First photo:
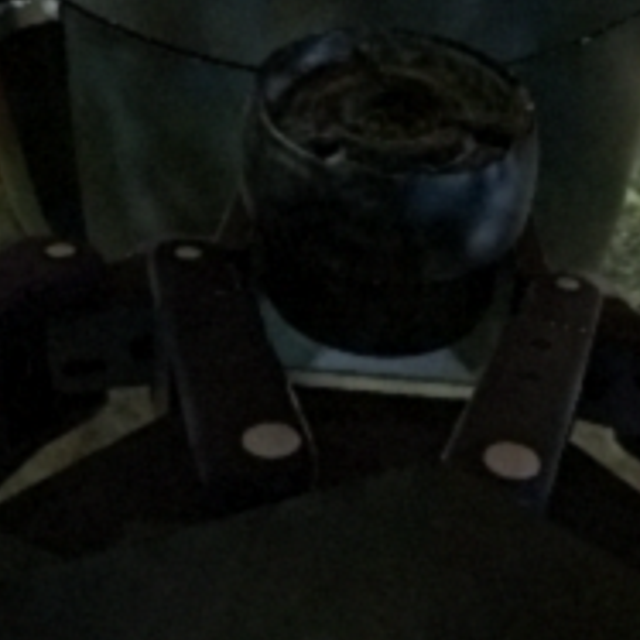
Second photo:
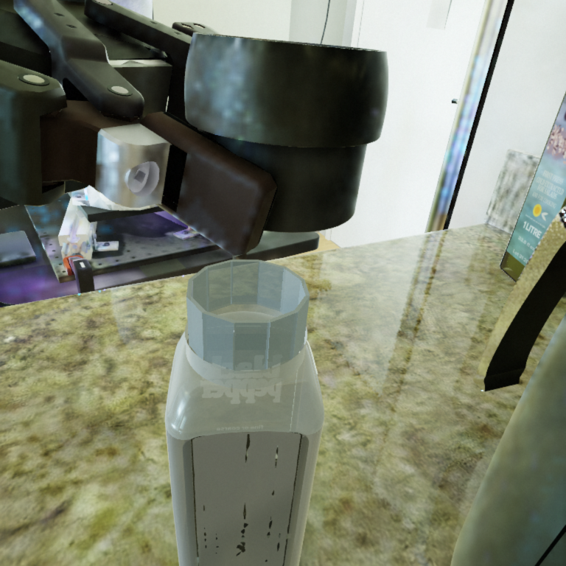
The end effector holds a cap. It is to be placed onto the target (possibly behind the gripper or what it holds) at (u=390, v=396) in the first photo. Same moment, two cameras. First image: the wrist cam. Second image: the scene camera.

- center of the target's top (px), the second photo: (248, 287)
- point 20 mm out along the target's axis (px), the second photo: (250, 232)
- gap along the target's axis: 30 mm
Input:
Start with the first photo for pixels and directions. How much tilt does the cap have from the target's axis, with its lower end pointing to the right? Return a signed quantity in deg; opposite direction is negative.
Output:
1
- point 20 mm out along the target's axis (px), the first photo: (399, 334)
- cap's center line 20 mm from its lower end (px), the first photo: (387, 198)
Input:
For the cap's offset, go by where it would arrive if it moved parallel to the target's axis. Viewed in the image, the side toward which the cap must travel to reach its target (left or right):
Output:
Right
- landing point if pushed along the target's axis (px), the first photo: (368, 375)
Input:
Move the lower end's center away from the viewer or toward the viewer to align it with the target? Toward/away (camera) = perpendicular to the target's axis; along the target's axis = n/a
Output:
toward
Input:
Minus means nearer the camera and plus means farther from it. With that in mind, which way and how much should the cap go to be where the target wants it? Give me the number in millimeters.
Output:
-6 mm
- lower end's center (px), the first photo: (379, 277)
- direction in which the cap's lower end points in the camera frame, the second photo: [-0.08, 0.86, 0.50]
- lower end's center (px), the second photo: (277, 201)
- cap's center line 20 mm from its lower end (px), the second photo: (282, 133)
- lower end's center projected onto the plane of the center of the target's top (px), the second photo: (271, 286)
